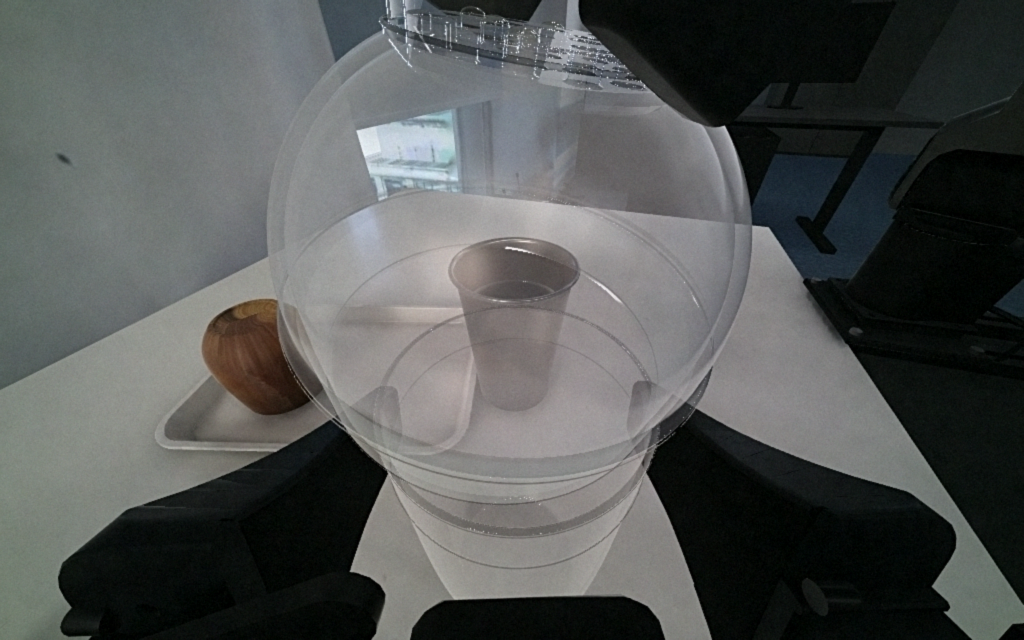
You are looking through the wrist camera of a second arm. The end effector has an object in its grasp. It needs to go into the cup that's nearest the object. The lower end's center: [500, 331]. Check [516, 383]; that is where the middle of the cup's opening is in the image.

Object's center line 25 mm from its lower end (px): [512, 249]
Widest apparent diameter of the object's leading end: 334 px
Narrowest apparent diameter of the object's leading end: 258 px
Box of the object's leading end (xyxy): [324, 244, 657, 504]
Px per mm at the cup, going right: 3.2
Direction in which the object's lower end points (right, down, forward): [-0.13, 0.70, 0.70]
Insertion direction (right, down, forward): [0.01, 0.79, 0.61]
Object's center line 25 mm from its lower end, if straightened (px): [496, 241]
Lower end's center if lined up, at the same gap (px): [516, 320]
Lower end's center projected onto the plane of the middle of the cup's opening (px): [502, 395]
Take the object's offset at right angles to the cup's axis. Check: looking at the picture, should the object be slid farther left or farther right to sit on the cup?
Farther right
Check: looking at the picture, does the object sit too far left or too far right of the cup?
Too far left
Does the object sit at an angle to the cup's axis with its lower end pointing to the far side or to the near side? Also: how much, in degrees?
7° to the far side
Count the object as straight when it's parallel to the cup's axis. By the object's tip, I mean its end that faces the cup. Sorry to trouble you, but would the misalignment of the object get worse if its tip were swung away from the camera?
Yes
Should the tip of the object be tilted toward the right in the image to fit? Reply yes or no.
yes
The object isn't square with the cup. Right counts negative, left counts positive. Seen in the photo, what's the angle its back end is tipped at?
-7°
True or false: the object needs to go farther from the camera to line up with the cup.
True
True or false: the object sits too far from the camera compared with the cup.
False
